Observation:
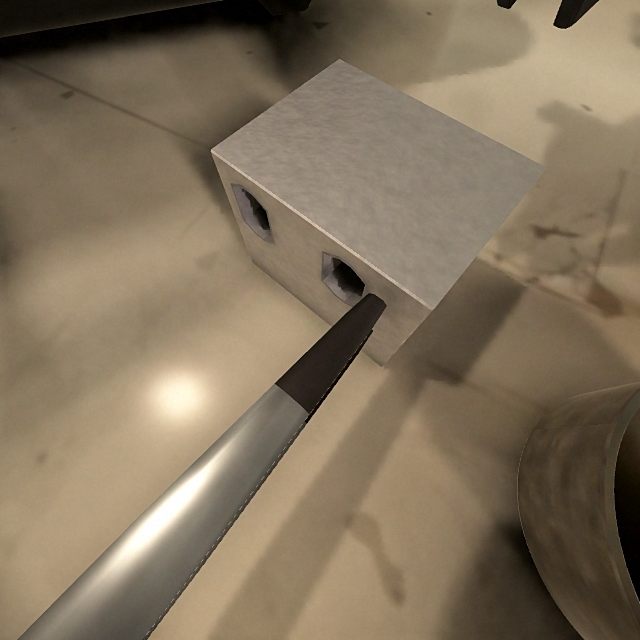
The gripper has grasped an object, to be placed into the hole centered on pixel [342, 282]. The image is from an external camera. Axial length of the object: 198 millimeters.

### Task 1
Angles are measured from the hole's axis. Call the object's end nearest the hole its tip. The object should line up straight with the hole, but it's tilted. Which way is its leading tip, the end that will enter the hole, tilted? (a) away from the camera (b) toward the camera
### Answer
a

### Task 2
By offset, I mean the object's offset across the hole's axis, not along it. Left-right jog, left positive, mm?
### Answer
11 mm

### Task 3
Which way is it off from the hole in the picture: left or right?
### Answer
Right

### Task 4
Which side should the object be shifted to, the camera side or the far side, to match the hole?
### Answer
The far side, 6 mm.
